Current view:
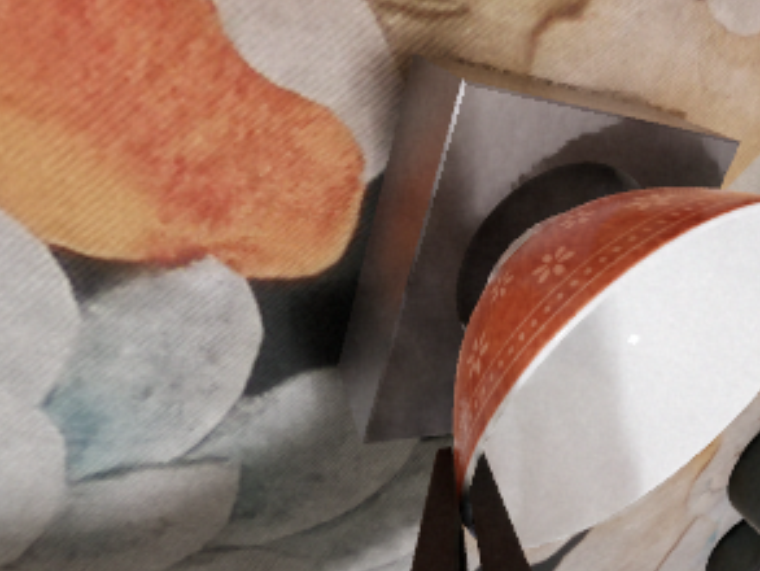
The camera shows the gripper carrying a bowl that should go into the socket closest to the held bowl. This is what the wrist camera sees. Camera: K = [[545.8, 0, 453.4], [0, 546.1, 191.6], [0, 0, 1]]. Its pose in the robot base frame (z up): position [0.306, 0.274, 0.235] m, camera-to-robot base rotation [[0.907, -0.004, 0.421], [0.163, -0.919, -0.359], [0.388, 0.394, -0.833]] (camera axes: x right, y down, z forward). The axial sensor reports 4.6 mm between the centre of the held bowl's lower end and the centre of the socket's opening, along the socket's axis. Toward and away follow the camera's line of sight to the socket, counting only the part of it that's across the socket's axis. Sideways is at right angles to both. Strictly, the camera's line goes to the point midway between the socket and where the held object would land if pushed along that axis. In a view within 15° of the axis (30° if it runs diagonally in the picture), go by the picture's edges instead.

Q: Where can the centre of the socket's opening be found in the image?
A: (560, 269)
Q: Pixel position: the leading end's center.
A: (547, 273)
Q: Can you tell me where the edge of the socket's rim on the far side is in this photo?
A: (612, 319)
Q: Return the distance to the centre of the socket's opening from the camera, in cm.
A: 18.2 cm
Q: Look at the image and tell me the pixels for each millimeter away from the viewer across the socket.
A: 2.2
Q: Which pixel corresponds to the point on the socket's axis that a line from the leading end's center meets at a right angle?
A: (569, 276)
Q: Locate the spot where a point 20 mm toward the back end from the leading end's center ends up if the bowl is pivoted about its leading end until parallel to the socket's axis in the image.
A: (585, 310)
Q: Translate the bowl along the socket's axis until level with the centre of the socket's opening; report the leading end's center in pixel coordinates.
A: (539, 265)
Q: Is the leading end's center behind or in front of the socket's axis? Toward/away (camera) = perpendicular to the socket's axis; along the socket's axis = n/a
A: In front
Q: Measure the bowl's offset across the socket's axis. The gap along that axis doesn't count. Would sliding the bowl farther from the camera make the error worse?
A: No
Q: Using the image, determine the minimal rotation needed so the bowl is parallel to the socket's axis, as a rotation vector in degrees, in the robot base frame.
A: [-8, -6, 0]
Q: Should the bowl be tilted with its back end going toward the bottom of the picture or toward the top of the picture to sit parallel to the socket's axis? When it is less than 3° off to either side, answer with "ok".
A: ok
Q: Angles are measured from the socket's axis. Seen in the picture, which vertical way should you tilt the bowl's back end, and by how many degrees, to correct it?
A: Up, 2°
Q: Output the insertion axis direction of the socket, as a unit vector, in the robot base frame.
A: [0.00, 0.00, -1.00]
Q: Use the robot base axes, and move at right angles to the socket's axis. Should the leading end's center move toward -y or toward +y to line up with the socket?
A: -y
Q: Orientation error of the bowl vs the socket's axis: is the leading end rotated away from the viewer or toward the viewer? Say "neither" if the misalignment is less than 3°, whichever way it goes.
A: Toward
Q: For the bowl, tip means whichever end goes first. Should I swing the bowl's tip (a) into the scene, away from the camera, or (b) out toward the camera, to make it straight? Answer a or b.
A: a
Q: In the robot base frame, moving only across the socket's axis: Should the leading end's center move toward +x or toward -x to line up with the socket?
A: +x
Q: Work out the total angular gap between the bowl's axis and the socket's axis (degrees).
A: 10
